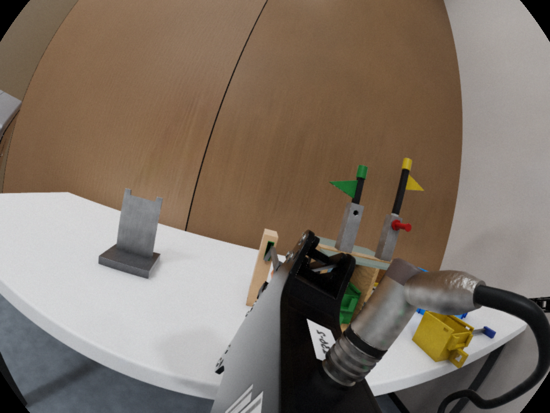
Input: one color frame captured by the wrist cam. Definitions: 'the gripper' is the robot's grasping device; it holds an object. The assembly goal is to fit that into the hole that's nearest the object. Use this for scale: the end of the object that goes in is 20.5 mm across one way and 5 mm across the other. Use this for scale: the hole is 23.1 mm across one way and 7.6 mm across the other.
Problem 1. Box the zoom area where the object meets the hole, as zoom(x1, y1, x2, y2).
zoom(210, 180, 310, 280)
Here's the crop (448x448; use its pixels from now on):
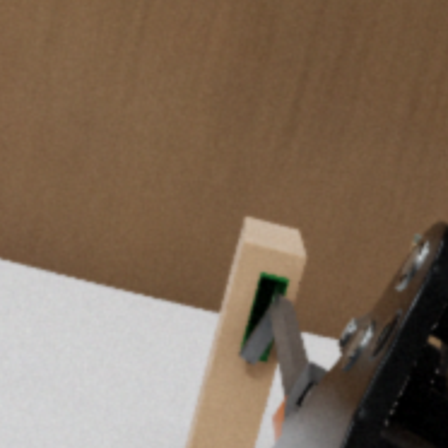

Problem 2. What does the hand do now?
Turn the object 18° anticlockwise, as seen from its rear end. Shift the object 2.2 mm toward the top of the picture. Then guide it straight in.
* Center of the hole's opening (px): (264, 317)
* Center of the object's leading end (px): (265, 327)
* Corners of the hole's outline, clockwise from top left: (261, 275), (287, 282), (266, 358), (240, 352)
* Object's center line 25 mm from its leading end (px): (269, 350)
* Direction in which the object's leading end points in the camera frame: [-0.06, -0.03, 1.00]
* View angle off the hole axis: 13°

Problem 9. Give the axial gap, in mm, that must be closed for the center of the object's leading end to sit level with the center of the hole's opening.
Unclear when looking along the axis: probably 0 to 15 mm. A side view would help.
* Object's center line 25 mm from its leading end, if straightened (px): (267, 350)
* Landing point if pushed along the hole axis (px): (265, 325)
